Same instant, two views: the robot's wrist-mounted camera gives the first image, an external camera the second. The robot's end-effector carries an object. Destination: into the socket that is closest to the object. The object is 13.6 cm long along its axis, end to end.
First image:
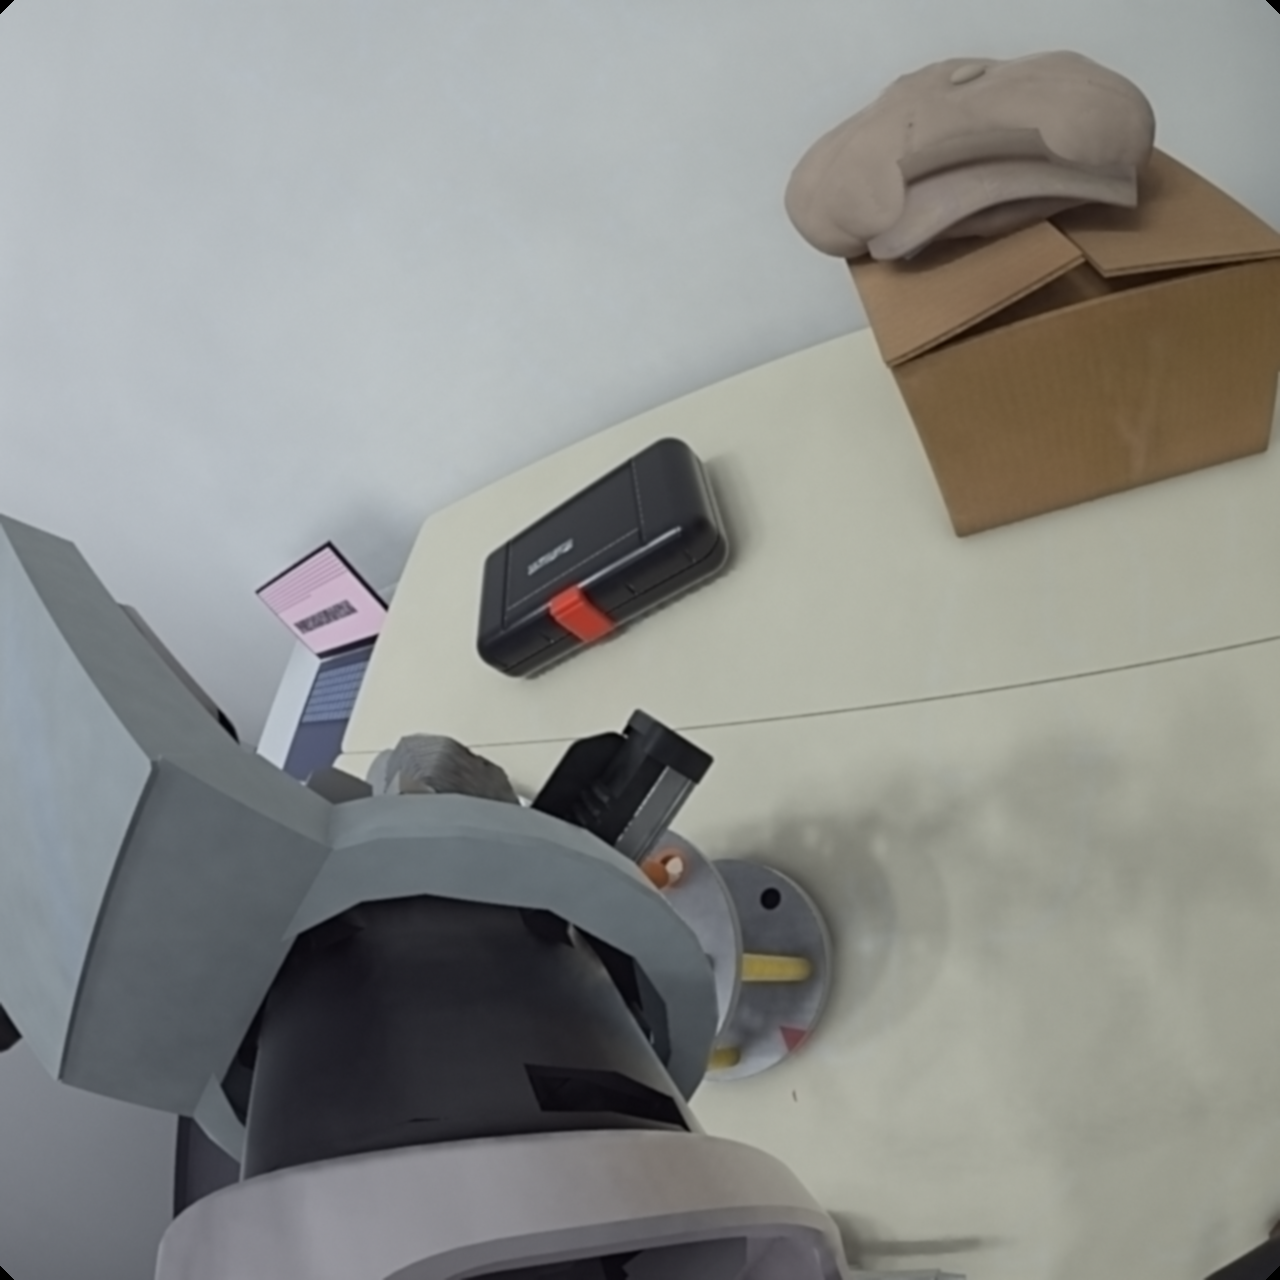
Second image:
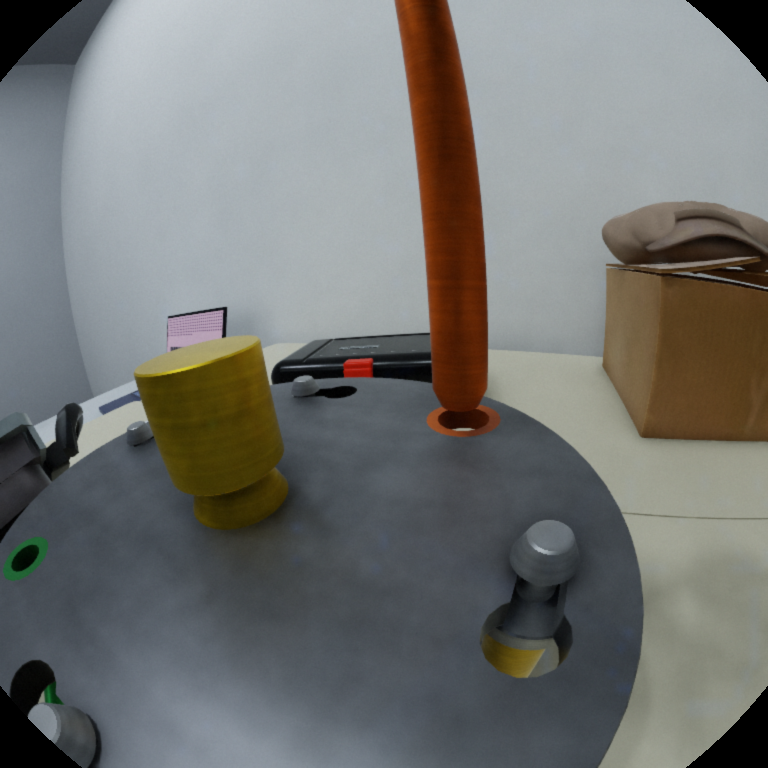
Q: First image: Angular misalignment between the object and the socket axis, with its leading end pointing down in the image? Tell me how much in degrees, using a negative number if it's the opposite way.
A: 0.3
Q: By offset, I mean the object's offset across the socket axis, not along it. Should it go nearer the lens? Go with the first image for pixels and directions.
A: No
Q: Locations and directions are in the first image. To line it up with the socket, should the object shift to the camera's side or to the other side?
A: the other side
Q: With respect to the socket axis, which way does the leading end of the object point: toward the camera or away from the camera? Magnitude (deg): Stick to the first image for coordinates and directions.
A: Away, 0.7 degrees
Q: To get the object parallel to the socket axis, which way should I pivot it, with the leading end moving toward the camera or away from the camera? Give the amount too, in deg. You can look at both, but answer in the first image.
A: Toward, 0.7 degrees
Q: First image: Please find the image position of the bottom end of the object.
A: [660, 878]
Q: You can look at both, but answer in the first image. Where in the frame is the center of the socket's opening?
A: [669, 868]
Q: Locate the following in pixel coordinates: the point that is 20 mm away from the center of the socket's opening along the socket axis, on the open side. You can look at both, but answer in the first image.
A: [642, 860]
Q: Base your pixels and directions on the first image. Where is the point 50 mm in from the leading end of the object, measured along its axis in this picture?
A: [583, 853]
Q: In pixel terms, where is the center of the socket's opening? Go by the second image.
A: [463, 418]
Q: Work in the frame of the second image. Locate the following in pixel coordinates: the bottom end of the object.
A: [460, 403]
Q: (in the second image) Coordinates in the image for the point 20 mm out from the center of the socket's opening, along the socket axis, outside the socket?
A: [461, 337]
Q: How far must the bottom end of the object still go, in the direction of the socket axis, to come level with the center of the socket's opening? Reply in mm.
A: 6 mm
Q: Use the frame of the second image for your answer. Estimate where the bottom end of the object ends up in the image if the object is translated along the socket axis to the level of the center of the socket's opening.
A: [460, 428]
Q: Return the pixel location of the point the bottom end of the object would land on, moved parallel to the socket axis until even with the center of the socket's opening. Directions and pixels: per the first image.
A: [669, 880]
